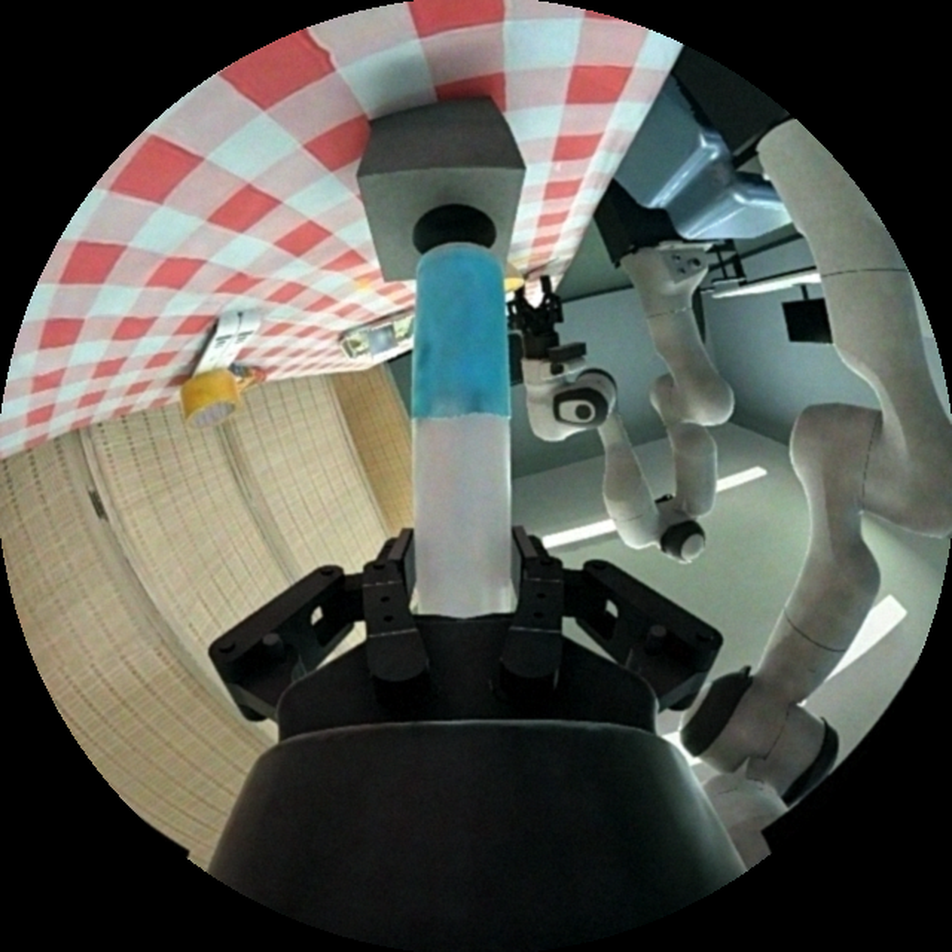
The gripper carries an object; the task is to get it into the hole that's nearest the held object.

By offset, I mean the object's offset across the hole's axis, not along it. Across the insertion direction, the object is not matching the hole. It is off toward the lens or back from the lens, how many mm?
Back from the lens, 5.1 mm.

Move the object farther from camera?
No

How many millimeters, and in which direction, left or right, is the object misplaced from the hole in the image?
2.1 mm, right

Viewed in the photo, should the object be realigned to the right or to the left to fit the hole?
Left

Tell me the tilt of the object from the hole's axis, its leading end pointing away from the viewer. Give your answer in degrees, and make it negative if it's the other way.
-7

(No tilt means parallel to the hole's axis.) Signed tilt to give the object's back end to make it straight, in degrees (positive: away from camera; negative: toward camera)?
-7°
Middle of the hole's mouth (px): (454, 235)
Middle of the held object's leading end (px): (460, 265)
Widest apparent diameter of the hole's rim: 84 px
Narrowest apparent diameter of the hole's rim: 58 px
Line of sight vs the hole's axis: 41°
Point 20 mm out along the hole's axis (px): (455, 259)
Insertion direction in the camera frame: [-0.07, -0.99, 0.12]
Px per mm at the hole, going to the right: 1.9
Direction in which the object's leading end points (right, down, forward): [-0.02, -1.00, 0.00]
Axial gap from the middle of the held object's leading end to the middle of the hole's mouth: 19.4 mm
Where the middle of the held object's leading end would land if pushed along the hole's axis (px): (458, 241)
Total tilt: 8°
